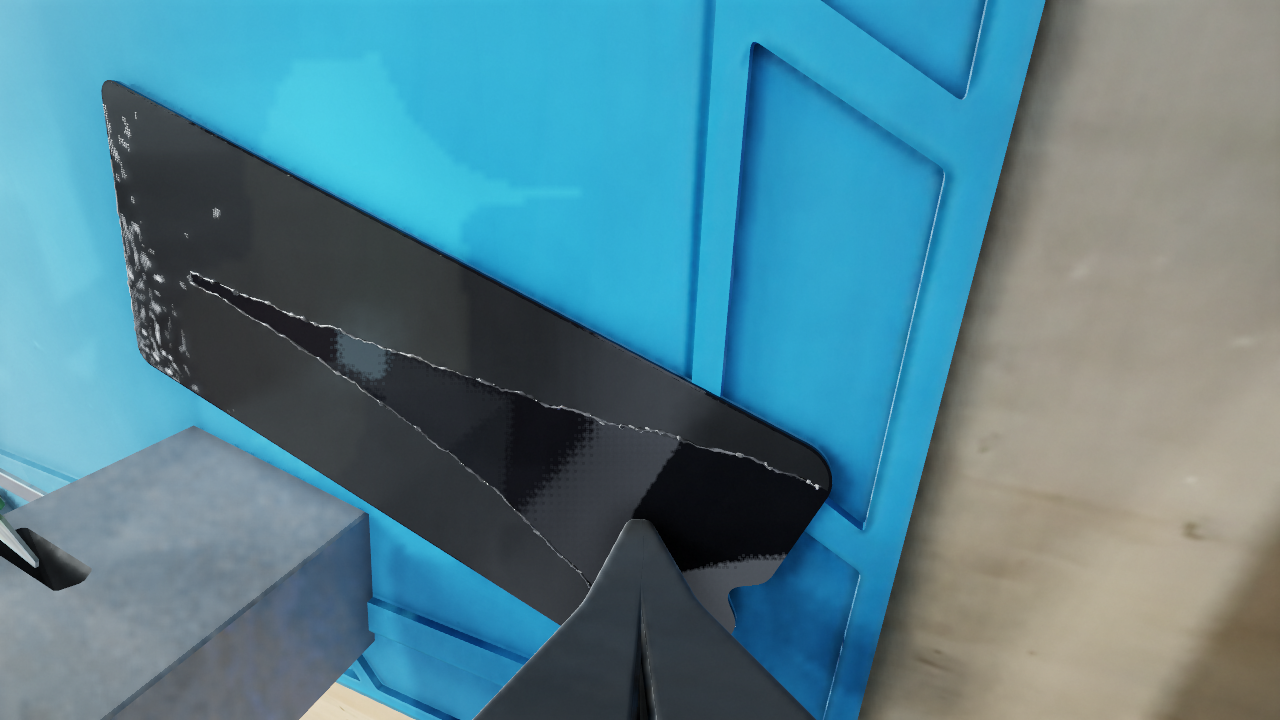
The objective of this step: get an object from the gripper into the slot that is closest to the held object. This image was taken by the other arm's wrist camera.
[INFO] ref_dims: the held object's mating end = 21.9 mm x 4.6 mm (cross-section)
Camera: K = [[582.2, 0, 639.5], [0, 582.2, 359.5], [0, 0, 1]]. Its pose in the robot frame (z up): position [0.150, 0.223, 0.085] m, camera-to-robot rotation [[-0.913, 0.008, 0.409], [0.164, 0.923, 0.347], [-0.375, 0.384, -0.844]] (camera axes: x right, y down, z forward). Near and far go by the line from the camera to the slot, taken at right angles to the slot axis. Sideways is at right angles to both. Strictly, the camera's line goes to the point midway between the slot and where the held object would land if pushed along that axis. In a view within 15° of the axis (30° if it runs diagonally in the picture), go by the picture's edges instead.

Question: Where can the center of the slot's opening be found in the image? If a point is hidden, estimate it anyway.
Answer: [41, 558]
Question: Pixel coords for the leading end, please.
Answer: [18, 552]
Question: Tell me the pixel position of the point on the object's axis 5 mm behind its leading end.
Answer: [5, 537]
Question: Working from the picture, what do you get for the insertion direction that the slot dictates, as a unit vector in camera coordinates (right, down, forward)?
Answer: [-0.19, 0.86, 0.47]
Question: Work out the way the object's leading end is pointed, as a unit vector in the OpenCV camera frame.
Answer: [-0.11, 0.79, 0.60]
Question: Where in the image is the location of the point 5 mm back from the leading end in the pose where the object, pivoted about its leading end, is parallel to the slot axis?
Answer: [10, 534]
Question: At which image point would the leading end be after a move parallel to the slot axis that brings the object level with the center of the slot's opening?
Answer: [25, 567]
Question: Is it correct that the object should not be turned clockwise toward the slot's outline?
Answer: Yes
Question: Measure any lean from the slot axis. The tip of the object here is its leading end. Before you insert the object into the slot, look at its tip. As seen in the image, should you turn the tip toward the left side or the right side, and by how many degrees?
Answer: The left side, 9 degrees
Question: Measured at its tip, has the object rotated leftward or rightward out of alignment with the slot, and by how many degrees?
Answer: Rightward, 9°
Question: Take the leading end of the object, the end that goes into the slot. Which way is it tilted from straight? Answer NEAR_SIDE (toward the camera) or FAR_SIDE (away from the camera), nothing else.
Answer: FAR_SIDE
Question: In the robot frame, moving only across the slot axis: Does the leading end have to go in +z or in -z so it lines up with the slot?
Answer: -z
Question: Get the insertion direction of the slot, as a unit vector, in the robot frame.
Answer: [0.37, 0.93, 0.00]
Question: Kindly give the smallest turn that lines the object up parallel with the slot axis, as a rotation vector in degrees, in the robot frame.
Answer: [9, -3, -1]
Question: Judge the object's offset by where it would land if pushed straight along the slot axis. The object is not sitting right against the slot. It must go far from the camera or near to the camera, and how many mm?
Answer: Far from the camera, by 1 mm.
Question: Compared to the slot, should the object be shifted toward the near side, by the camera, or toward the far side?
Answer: Toward the far side, 1 mm.
